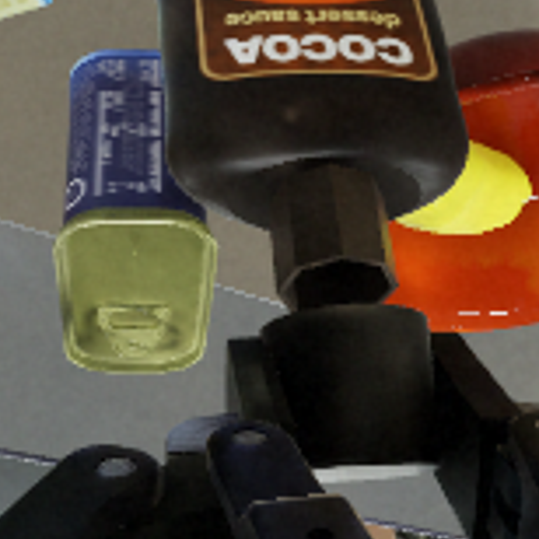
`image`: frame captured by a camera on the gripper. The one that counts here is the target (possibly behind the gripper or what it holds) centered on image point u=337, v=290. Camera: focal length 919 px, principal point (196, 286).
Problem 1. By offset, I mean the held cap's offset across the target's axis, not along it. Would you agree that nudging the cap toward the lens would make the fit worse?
Yes
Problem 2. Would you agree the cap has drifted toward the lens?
Yes
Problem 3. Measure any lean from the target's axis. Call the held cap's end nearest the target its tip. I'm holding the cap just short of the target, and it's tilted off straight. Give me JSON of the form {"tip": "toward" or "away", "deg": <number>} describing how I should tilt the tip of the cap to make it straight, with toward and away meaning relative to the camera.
{"tip": "away", "deg": 16}
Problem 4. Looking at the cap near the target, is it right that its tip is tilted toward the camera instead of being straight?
Yes
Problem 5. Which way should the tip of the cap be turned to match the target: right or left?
Left
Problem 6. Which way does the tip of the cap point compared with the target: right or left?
Right
